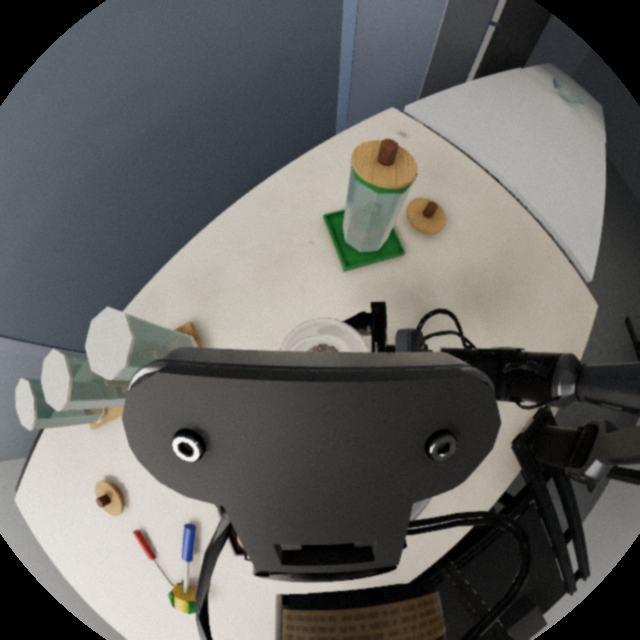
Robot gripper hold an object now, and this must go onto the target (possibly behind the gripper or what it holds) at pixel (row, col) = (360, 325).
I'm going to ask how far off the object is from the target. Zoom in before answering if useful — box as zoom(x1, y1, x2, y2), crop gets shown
zoom(240, 270, 390, 420)
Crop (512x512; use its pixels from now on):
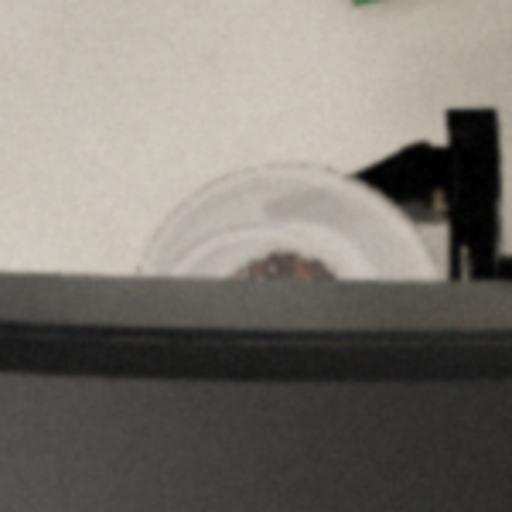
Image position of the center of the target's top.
(293, 310)
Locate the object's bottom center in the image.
(256, 329)
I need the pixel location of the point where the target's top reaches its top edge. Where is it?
(292, 219)
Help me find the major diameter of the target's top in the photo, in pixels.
182 px
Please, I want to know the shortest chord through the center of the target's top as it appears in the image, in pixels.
177 px
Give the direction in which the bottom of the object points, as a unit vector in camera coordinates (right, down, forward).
[-0.06, 0.06, 1.00]
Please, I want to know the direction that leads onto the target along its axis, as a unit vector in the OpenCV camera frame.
[0.00, 0.21, 0.98]
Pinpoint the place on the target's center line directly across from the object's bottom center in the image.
(293, 309)
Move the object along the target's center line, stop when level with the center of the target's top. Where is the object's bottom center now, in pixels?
(256, 330)
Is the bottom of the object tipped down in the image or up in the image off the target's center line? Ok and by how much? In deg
Unclear from this view: somewhere between 30° up and 36° down. A closer look or another angle would help.
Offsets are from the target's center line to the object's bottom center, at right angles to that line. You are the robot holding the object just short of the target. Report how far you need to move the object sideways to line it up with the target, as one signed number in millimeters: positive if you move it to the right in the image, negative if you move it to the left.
+8.2 mm
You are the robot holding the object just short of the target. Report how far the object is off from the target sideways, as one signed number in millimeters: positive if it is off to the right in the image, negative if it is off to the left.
-8.2 mm
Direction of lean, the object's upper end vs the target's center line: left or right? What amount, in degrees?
Hard to tell from this view: somewhere between 53° left and 14° right. A closer look or another angle would help.
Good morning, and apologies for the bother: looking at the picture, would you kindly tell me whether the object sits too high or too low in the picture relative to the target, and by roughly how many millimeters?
Too low, by 4.6 mm
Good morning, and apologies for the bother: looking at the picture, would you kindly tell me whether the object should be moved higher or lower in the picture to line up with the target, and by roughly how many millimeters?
Higher, by 4.6 mm
